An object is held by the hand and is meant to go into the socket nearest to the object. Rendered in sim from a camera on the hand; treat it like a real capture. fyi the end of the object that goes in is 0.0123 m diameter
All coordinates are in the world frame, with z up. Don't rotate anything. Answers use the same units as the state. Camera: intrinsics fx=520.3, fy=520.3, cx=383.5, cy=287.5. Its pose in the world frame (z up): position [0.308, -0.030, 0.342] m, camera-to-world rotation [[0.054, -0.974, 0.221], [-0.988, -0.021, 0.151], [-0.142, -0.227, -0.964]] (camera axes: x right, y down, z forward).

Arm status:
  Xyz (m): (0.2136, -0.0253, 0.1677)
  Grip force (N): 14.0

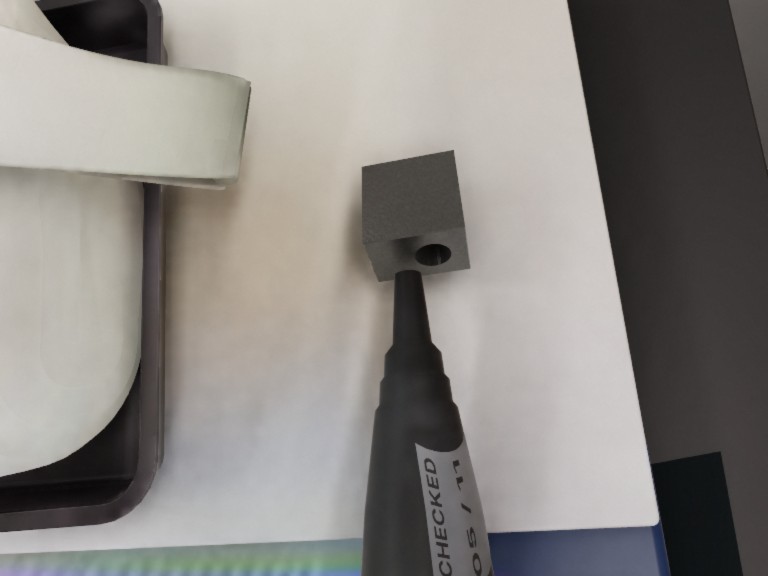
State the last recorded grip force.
14.0 N
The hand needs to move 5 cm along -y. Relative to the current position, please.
(0.0000, -0.0500, 0.0000)
